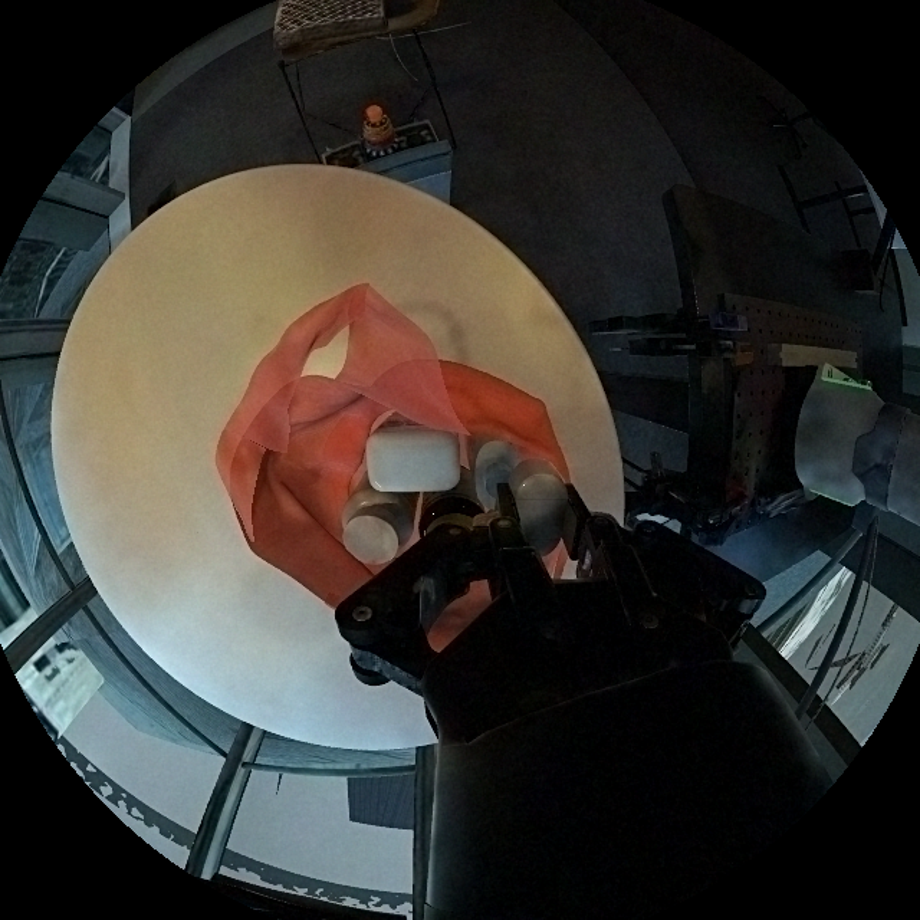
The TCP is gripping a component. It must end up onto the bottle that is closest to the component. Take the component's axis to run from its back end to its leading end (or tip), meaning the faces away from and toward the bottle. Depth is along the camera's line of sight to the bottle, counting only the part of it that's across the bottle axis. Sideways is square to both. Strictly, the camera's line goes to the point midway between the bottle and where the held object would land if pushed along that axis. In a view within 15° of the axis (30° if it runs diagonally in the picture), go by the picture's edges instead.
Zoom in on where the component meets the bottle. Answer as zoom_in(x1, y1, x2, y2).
zoom_in(440, 430, 590, 580)
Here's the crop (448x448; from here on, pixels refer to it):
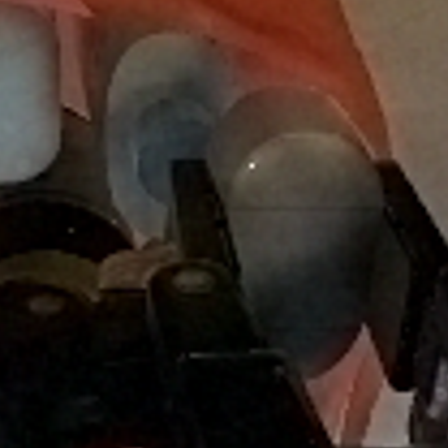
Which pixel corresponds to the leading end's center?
[276, 209]
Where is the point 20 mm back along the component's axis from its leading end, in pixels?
[296, 268]
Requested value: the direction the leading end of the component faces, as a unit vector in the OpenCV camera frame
[0.03, -0.34, 0.94]
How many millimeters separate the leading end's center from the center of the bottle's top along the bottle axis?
24.5 mm
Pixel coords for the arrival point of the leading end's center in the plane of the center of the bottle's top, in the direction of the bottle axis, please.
[245, 158]
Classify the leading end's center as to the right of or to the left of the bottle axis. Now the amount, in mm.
right, 11.0 mm
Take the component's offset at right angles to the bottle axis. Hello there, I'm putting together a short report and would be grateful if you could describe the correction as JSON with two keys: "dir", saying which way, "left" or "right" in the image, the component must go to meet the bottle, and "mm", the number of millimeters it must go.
{"dir": "left", "mm": 11.0}
